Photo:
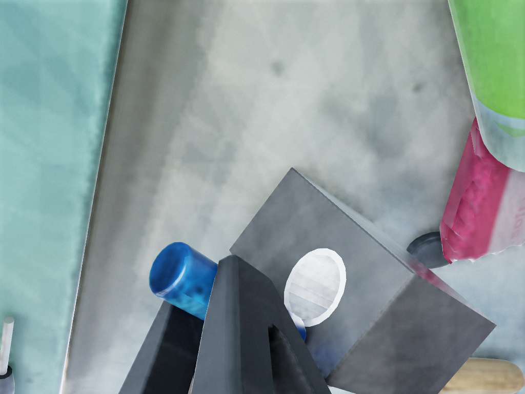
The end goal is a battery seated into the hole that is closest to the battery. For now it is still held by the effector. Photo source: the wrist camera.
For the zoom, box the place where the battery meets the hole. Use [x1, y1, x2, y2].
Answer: [150, 104, 440, 394]
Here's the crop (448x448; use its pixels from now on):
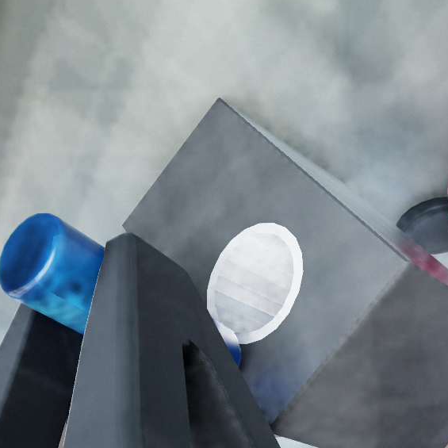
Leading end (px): (215, 362)
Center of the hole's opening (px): (252, 281)
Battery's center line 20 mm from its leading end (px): (138, 319)
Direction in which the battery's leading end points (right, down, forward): [0.55, 0.48, 0.68]
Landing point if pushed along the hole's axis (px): (223, 365)
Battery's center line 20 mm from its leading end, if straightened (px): (120, 327)
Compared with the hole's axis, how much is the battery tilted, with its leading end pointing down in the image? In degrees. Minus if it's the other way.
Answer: 6
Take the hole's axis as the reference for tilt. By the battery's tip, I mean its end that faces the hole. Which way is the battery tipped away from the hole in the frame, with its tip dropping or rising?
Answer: dropping
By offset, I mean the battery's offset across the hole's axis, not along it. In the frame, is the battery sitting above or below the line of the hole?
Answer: Below
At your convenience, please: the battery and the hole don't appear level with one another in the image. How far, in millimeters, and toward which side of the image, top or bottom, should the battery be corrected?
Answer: Toward the top, 13.5 mm
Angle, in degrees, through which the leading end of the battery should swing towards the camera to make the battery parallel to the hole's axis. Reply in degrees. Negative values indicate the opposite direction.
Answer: 7
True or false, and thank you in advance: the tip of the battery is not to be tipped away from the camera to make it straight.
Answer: True
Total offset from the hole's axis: 13.5 mm
